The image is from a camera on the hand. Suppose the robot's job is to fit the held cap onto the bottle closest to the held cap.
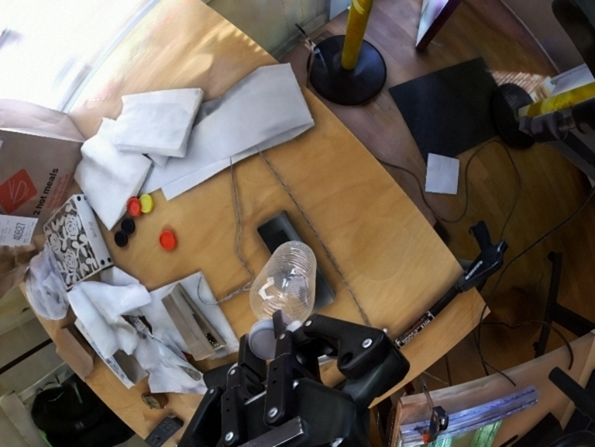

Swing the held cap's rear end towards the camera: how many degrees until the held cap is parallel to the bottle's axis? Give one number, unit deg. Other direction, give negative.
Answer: -6

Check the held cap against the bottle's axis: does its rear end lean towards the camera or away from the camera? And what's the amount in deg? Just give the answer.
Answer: Towards, 6 deg

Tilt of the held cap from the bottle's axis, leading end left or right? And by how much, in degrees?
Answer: Left, 5 deg
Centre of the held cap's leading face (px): (269, 336)
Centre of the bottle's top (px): (276, 314)
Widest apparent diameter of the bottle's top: 33 px
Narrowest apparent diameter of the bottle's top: 29 px
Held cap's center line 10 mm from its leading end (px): (268, 342)
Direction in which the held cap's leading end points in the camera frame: [-0.04, -0.05, 1.00]
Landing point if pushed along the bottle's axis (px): (276, 316)
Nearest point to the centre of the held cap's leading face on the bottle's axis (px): (269, 333)
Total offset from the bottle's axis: 2.1 mm
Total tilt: 7 deg
